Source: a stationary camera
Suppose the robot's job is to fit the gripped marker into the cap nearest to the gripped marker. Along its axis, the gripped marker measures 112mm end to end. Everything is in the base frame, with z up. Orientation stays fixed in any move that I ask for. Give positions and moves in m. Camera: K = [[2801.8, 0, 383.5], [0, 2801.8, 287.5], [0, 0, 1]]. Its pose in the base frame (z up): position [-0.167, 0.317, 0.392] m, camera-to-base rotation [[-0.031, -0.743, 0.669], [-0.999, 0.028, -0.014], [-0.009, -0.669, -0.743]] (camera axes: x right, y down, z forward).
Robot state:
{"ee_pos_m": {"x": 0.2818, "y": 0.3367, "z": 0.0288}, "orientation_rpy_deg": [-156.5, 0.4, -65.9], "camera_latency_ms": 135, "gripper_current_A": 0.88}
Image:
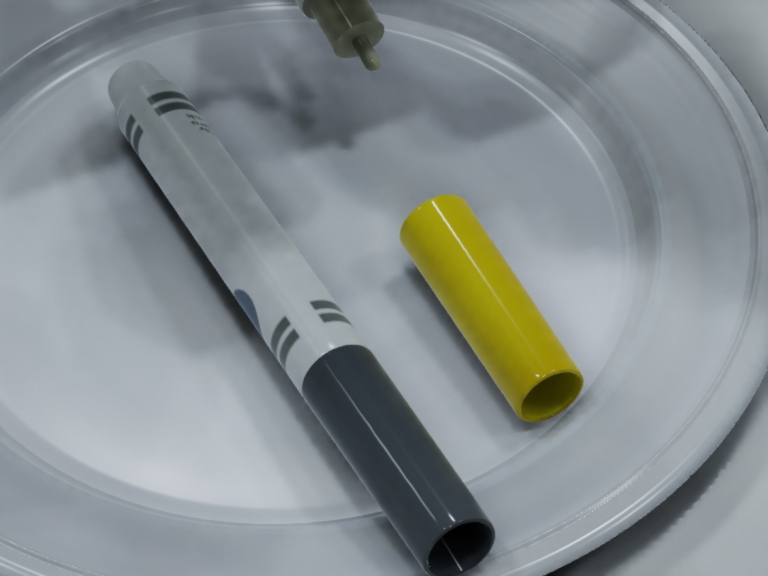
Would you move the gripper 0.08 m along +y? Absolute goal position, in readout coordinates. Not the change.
{"x": 0.2818, "y": 0.4167, "z": 0.0288}
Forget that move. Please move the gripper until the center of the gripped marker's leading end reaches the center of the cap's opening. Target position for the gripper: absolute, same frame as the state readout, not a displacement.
{"x": 0.2476, "y": 0.3271, "z": 0.0219}
